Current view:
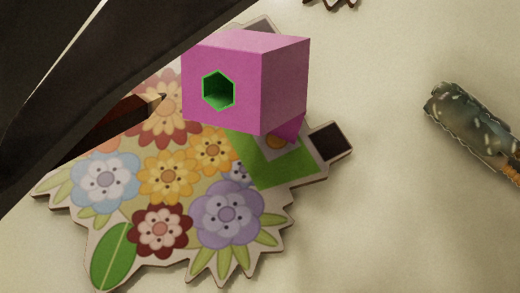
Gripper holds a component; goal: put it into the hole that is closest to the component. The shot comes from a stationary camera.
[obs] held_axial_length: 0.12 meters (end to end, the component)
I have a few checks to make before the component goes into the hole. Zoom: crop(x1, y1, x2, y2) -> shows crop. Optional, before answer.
crop(10, 0, 250, 240)
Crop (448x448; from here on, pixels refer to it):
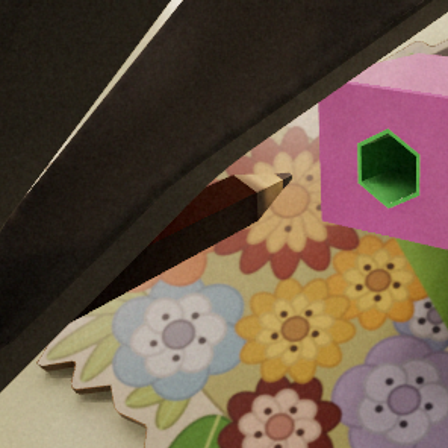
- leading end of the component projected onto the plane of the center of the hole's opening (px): [376, 145]
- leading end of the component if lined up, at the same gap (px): [304, 202]
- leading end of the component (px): [291, 175]

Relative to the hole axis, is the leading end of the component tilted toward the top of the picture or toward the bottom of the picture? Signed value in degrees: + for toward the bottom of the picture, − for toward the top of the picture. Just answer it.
-4.0
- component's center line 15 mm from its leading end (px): [232, 204]
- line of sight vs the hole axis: 37.7 degrees
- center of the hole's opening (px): [388, 169]

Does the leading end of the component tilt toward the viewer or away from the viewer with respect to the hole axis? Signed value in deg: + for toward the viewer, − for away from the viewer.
-9.8

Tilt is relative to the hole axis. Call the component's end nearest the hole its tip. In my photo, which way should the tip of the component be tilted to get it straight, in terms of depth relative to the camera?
Toward the camera

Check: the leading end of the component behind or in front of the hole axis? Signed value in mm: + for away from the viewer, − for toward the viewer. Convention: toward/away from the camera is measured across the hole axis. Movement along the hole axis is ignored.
0.5
